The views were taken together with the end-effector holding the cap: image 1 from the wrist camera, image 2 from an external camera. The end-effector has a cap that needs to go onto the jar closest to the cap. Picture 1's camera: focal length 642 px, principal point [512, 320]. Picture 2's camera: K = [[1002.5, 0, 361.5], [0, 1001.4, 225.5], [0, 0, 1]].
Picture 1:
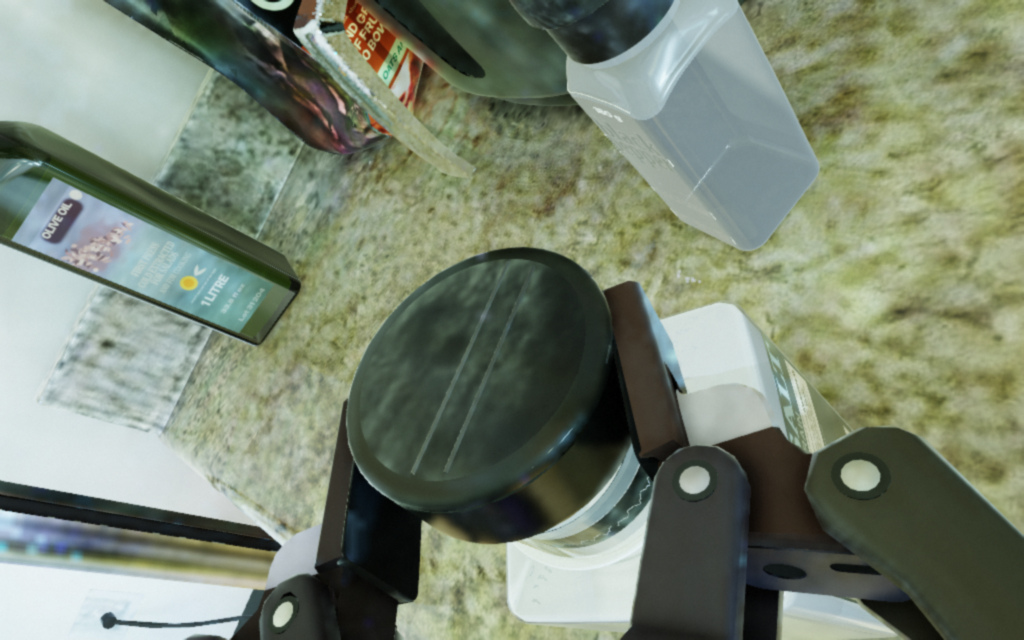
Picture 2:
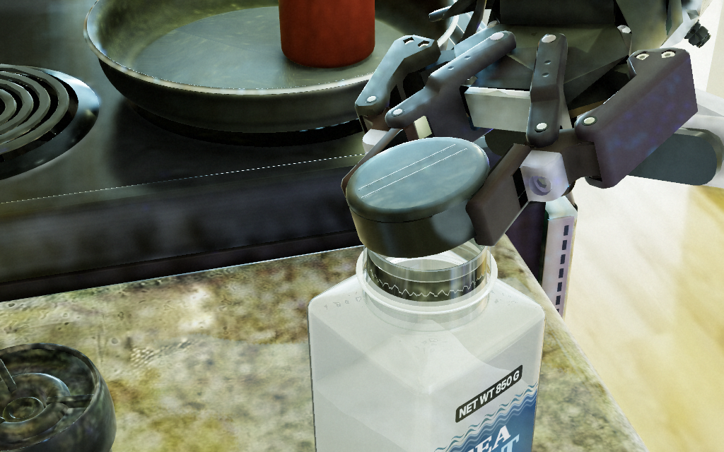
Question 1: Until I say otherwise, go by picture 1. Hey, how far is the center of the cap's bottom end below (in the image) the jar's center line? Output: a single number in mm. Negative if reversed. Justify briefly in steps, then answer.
Leading end at [513, 409], jar at [536, 421]
Gap along the axis ≈ 8.5 mm
Pushed straight on, it lands at [537, 421]
Its miss has a component of 0.6 px up in the image
Scale that way ≈ 4.75 px/mm
Offset = 0.6 / 4.75 = 0.1 mm
Answer: -0.1

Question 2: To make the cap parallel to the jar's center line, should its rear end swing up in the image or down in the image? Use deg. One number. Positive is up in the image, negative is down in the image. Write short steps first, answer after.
Leading end at [513, 409]
10 mm back along its center line: [490, 384]
If it were straight, that would be at [481, 394]
The difference has a component of 12.4 px up in the image
At about 5.24 px/mm, that's 12.4 / 5.24 = 2.4 mm
Its rear end leans asin(2.4 / 10) = 14° that way, so its leading end points down in the image
Answer: -14

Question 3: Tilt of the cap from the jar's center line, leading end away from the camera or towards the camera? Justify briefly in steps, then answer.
Leading end at [513, 409]
10 mm back along its center line: [490, 384]
If it were straight, that would be at [481, 394]
The difference has a component of 2.3 px towards the camera
At about 3.69 px/mm, that's 2.3 / 3.69 = 0.6 mm
Its rear end leans asin(0.6 / 10) = 3° that way, so its leading end points away from the camera
Answer: away
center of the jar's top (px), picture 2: [427, 234]
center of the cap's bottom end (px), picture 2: [427, 216]
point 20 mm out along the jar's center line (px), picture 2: [428, 190]
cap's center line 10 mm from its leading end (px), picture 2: [421, 194]
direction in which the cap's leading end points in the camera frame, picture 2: [0.26, 0.81, 0.52]
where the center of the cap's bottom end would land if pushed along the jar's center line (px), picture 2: [426, 234]

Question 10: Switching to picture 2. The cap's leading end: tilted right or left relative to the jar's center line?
right

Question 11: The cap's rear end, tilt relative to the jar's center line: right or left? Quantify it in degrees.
14 deg left
